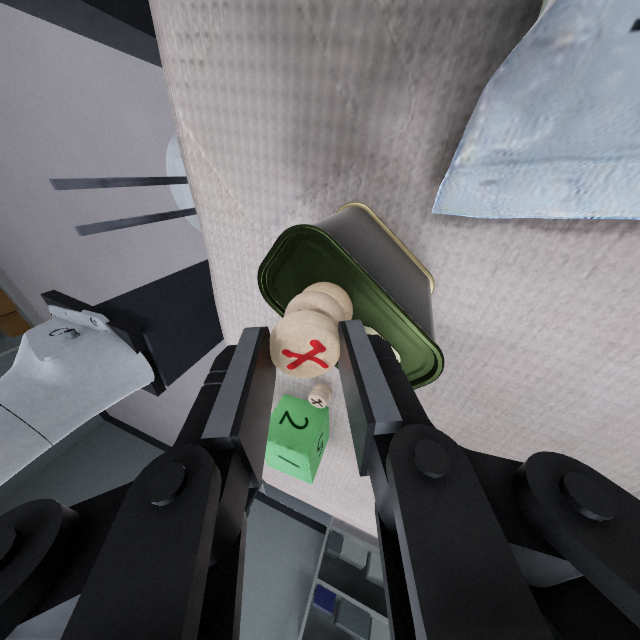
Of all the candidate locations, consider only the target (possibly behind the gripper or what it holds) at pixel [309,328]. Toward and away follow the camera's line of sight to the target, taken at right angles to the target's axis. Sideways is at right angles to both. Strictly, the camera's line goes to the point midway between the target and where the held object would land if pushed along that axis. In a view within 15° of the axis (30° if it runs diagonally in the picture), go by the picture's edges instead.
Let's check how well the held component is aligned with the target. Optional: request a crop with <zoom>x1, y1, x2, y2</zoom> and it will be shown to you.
<zoom>260, 260, 390, 390</zoom>
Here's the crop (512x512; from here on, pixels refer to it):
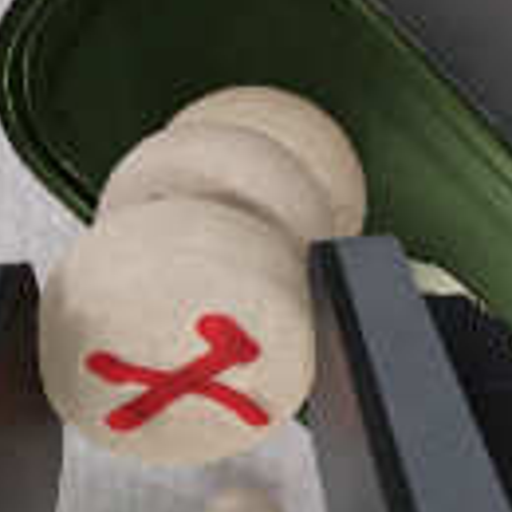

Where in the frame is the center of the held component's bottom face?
(178, 300)

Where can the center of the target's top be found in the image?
(195, 268)

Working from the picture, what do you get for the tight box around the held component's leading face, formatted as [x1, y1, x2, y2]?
[48, 191, 304, 393]

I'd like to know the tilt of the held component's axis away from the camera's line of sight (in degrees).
38

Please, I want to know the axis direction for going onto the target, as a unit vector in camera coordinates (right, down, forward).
[0.35, -0.52, 0.78]

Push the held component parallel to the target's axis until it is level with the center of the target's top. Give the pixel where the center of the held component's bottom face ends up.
(201, 267)

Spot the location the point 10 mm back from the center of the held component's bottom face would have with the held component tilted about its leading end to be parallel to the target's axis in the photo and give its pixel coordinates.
(130, 369)

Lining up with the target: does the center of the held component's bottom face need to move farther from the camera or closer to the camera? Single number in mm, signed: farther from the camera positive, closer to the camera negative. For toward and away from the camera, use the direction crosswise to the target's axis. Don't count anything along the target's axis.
0.5

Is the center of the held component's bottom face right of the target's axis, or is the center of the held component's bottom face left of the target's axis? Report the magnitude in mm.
0.4 mm right

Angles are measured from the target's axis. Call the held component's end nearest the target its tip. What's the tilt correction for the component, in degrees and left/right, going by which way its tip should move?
21° right

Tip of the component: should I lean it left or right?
Right.
